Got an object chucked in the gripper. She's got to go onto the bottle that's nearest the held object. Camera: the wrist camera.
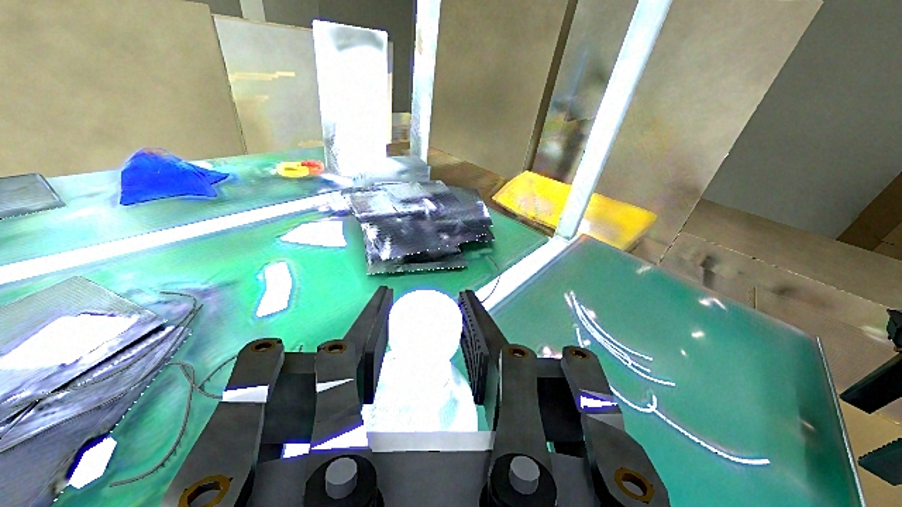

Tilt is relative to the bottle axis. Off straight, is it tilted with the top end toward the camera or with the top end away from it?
Top toward
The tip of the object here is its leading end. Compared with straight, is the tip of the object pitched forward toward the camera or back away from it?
The tip is pitched back away from the camera.
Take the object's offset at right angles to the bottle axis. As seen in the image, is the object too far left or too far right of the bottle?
Too far left
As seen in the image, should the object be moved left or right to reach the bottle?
Right
